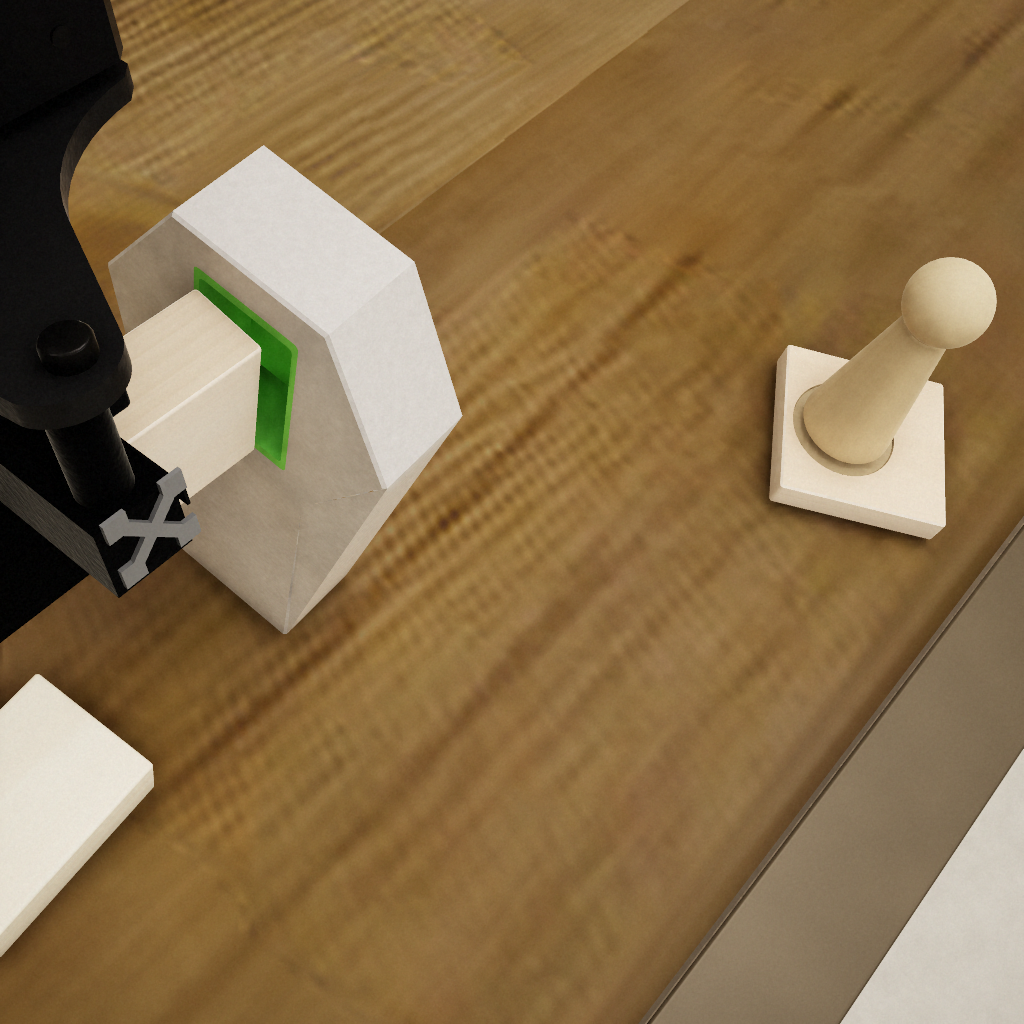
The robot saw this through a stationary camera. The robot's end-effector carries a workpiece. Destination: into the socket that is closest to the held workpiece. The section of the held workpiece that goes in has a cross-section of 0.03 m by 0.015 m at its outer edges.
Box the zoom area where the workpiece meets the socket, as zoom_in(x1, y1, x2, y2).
zoom_in(50, 230, 410, 590)
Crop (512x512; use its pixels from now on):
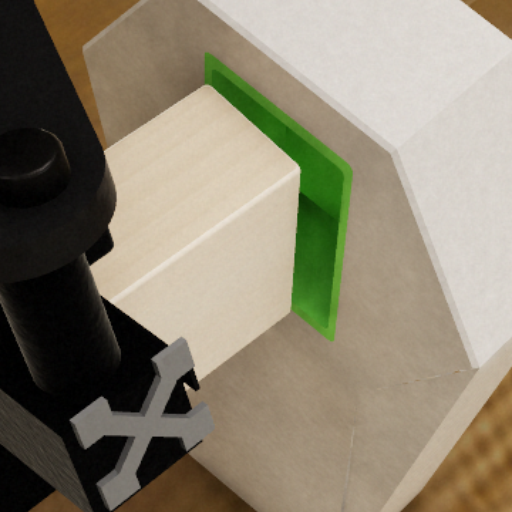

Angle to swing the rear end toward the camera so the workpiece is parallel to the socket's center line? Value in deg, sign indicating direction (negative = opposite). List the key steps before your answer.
If it were straight, the workpiece would be seen about 66° from end-on
It's seen about 67° from end-on
Its rear end leans 67 - 66 = 1° away from the camera, so its leading end points toward the camera
Answer: 1

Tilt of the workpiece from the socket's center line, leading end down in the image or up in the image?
Down

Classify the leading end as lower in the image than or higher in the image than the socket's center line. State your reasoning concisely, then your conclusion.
Leading end at (252, 202), socket at (273, 206)
Gap along the axis ≈ 2.6 mm
Pushed straight in, it lands at (268, 188)
Its miss has a component of 16.6 px up in the image
Scale that way ≈ 8.84 px/mm
Offset = 16.6 / 8.84 = 1.9 mm
Answer: Higher

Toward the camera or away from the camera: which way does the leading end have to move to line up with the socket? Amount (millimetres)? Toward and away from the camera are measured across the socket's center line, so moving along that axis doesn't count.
Away, 2.2 mm

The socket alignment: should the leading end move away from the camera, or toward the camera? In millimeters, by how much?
Away, 2.2 mm

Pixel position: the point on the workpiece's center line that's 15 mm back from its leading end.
(150, 274)

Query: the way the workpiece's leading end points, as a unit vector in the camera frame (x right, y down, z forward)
[0.65, -0.58, 0.48]

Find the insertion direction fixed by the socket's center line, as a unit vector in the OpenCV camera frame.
[0.60, -0.63, 0.48]
